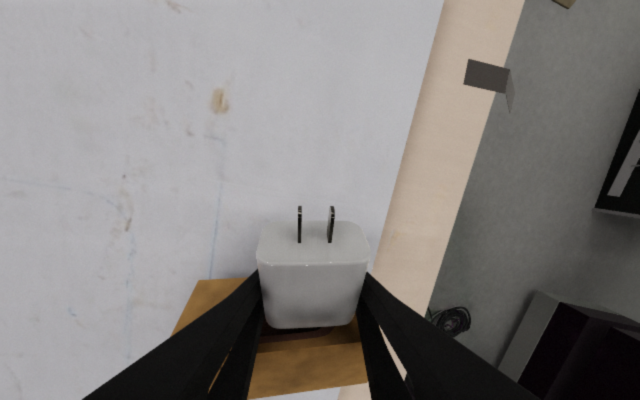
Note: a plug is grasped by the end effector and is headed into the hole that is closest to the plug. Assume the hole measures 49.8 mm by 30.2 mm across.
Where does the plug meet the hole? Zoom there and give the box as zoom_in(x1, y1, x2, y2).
zoom_in(140, 120, 420, 400)
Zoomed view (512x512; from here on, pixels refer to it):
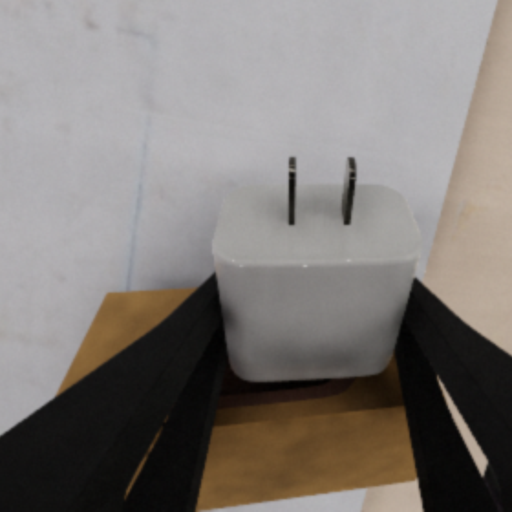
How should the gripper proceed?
Tilt the plug's tail end 2° away from the camera, pivoting on its leading end. Roll it 2° counterclockwise, as seen from its tail end. Shift the plug 16.1 mm left and 1.6 mm away from the camera. Then slide it straight in.
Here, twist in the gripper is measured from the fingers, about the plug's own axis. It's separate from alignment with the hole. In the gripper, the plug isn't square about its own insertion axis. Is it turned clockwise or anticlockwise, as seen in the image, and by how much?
anticlockwise, 3°
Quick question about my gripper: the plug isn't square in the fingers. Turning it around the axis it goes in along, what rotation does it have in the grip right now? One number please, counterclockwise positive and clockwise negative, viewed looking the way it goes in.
3°
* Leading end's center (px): (311, 334)
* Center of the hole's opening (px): (259, 340)
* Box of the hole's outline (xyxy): [161, 295, 345, 402]
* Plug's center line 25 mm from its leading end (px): (314, 281)
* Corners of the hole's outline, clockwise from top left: (186, 304), (331, 295), (345, 384), (161, 402)
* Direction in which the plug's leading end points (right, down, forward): [-0.06, 0.86, 0.51]
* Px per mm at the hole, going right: 3.2
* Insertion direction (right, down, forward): [-0.07, 0.88, 0.48]
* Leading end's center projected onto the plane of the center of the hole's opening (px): (310, 343)
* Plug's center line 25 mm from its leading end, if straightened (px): (315, 278)
